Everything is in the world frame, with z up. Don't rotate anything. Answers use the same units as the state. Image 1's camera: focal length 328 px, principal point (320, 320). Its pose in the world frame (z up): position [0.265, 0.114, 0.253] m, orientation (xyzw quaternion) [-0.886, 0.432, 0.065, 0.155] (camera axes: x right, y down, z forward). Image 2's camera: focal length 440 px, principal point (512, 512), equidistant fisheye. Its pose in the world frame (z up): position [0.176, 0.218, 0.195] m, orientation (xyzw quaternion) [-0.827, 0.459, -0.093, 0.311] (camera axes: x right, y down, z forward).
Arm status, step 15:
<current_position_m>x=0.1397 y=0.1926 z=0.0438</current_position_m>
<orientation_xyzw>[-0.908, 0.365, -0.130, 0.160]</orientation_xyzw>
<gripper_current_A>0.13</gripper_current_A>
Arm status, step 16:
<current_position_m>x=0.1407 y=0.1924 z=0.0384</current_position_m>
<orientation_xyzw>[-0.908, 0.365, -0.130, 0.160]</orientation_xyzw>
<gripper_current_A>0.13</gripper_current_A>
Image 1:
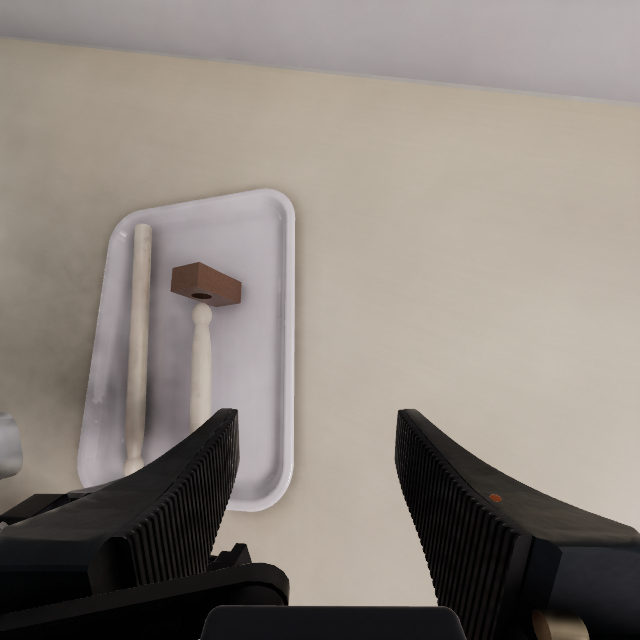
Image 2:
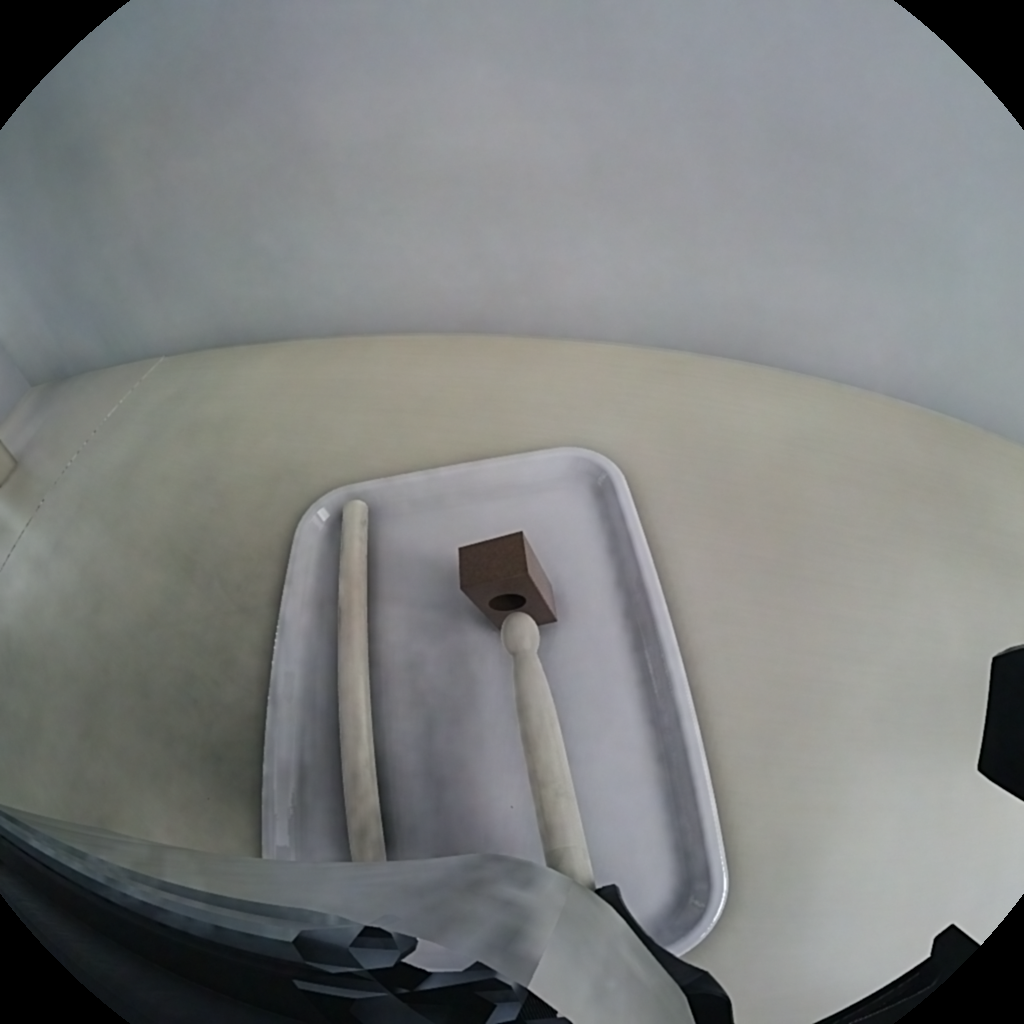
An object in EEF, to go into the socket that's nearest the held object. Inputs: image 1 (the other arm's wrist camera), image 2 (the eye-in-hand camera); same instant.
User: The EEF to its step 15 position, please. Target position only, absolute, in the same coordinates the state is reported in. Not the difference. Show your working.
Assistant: Now at x=0.1407 y=0.1924 z=0.0384
Move by x=-0.0010 y=0.0002 z=0.0054
x: 0.1407 - 0.0010 = 0.1397
y: 0.1924 + 0.0002 = 0.1926
z: 0.0384 + 0.0054 = 0.0438
Answer: x=0.1397 y=0.1926 z=0.0438
